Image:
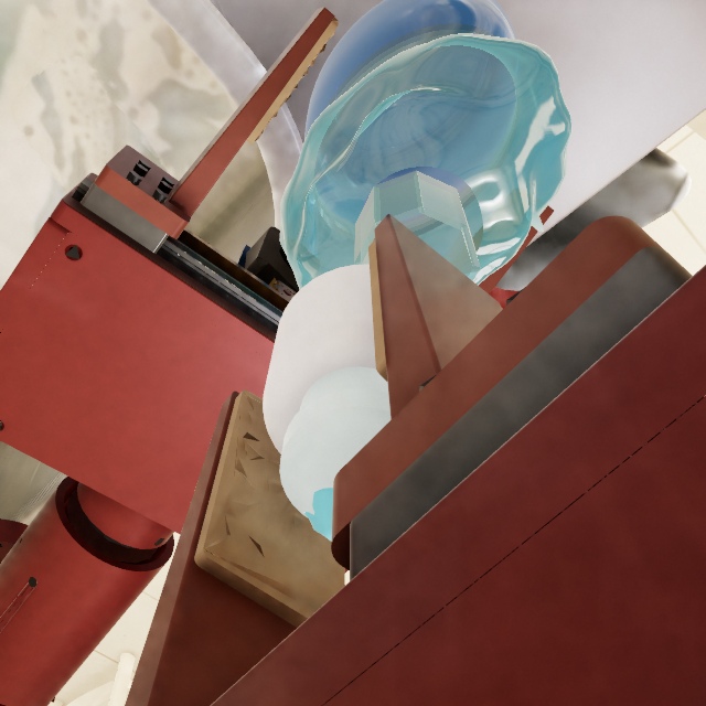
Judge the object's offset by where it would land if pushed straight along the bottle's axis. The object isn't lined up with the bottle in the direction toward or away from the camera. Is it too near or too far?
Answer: Too far
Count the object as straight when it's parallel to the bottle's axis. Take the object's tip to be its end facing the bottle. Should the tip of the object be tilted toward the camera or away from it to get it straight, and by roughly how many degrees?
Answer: Toward the camera, 5.6°
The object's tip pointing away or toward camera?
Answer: away
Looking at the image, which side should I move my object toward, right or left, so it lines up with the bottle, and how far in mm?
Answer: Right, 11 mm
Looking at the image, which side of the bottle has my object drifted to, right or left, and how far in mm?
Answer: Left, 11 mm
